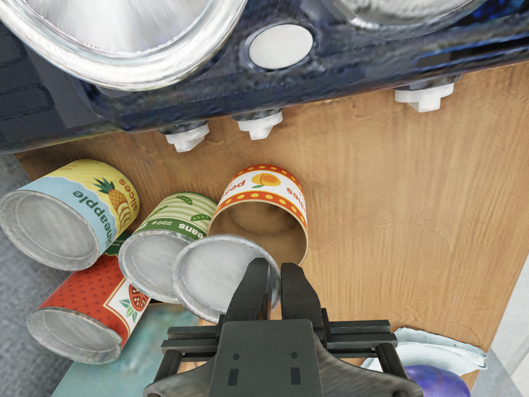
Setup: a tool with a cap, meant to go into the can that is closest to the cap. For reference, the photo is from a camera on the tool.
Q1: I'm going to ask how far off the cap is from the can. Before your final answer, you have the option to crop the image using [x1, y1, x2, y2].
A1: [110, 147, 360, 397]
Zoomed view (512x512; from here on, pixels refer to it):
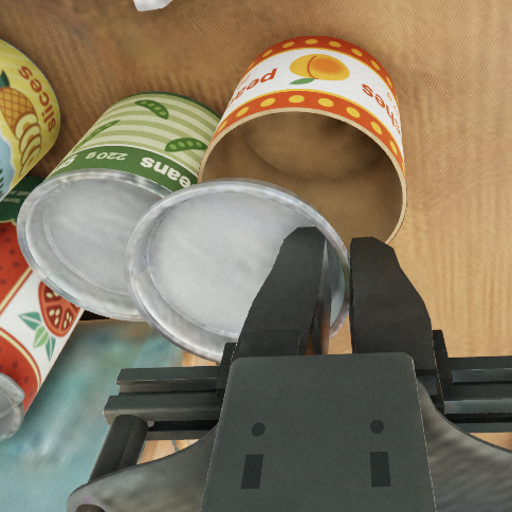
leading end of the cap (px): [243, 262]

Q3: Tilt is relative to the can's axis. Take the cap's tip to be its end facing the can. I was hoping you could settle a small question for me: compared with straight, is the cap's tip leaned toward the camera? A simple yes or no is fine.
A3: No

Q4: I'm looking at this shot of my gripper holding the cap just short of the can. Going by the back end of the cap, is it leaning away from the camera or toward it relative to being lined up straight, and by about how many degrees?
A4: Toward the camera, 6°
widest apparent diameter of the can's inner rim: 202 px
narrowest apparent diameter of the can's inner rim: 156 px
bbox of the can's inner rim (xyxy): [202, 112, 401, 269]

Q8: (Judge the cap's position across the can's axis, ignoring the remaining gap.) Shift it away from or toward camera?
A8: Toward

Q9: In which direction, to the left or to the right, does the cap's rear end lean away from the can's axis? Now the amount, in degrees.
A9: 0°
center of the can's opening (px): [300, 198]

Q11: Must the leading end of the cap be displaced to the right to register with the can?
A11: yes

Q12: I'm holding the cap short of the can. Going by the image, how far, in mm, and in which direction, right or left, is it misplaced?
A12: 13 mm, left
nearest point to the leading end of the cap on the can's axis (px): [294, 231]
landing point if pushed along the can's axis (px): [253, 228]
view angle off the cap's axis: 42°
